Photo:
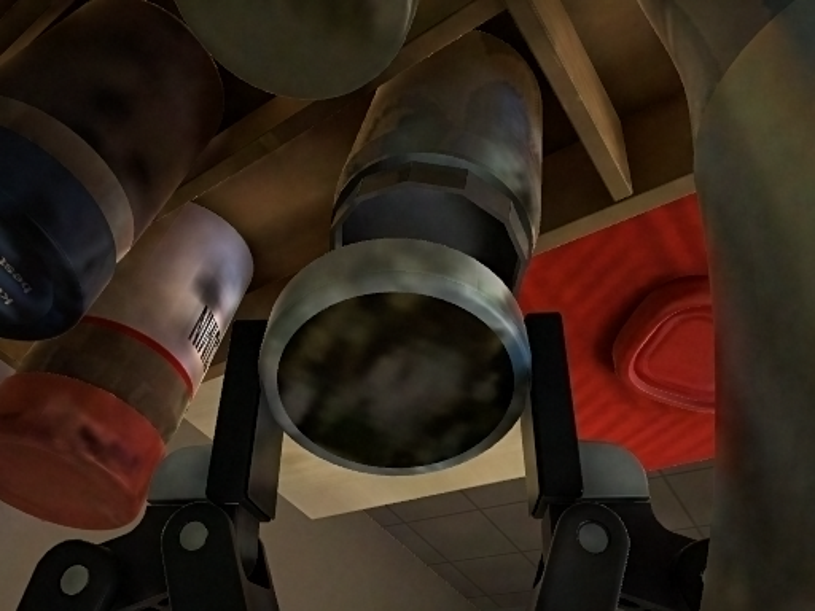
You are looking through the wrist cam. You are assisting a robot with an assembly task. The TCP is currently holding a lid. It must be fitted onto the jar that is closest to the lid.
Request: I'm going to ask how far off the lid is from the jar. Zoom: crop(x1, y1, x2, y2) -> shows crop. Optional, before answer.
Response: crop(270, 130, 660, 520)
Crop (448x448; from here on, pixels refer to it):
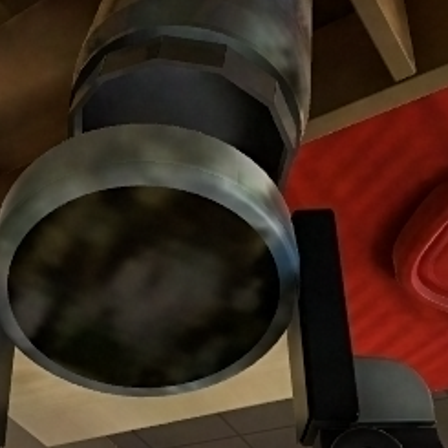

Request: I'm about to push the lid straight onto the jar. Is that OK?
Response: No. Swing the lid's tail end 8° left and 9° away from the camera, pivoting on its leading end. Shift the lid 2 mm right and 1 mm away from the camera. Then guide it straight on.
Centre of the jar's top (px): (178, 156)
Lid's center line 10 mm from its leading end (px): (145, 289)
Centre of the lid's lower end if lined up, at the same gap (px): (157, 259)
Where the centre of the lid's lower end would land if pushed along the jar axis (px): (168, 148)
